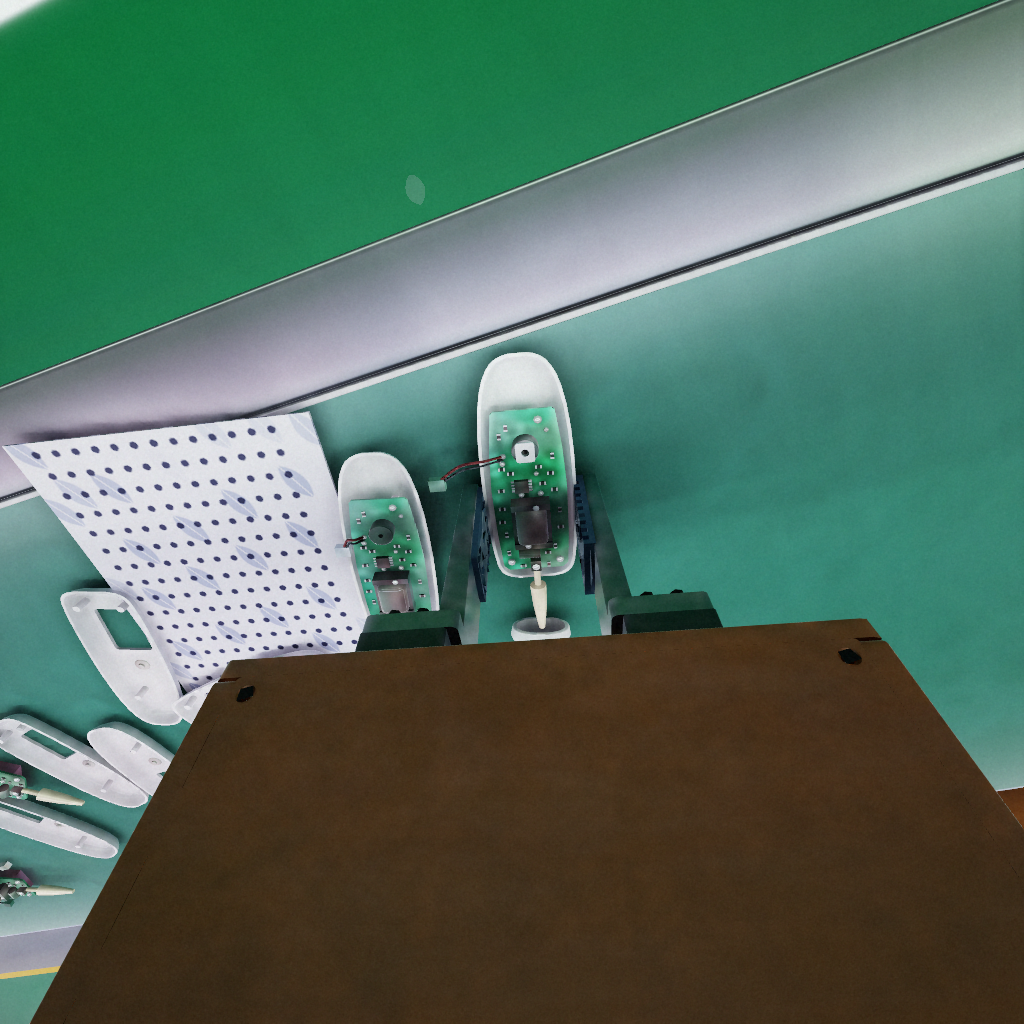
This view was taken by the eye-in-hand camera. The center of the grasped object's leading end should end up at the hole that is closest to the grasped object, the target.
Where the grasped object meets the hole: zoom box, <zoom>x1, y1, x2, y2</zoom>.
<zoom>490, 560, 590, 660</zoom>
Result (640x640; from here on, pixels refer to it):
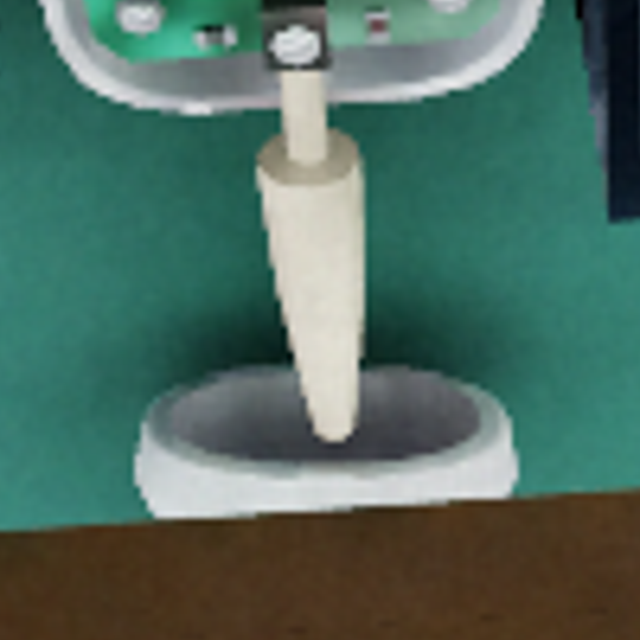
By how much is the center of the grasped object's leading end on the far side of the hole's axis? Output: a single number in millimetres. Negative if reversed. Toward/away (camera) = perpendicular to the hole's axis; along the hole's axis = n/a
-1.6
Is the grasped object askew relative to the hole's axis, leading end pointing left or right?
Right
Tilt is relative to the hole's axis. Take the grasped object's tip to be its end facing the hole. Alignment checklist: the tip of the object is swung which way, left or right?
right
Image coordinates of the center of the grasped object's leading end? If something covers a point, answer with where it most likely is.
(334, 425)
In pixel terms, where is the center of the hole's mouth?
(325, 417)
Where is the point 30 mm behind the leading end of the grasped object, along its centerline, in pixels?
(302, 92)
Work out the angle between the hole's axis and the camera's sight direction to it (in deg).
46°
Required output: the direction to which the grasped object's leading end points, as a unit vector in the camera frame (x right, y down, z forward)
[0.10, 0.85, 0.52]
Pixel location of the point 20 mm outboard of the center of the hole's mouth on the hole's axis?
(328, 199)
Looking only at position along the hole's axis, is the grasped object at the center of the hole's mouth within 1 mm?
Yes
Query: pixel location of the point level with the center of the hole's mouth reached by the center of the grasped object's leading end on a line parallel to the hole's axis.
(334, 433)
